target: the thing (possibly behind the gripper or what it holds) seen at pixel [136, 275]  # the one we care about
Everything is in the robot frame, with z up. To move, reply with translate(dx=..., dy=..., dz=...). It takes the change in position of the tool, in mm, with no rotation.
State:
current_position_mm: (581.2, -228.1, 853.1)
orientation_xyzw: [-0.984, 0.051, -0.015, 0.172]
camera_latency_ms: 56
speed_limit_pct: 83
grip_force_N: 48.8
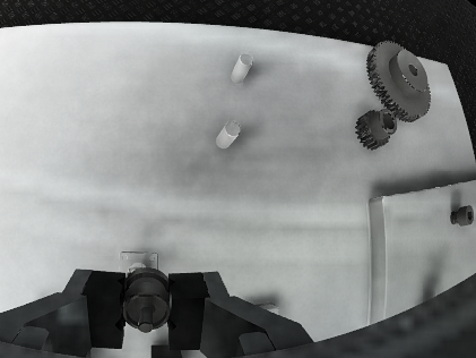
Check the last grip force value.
48.8 N
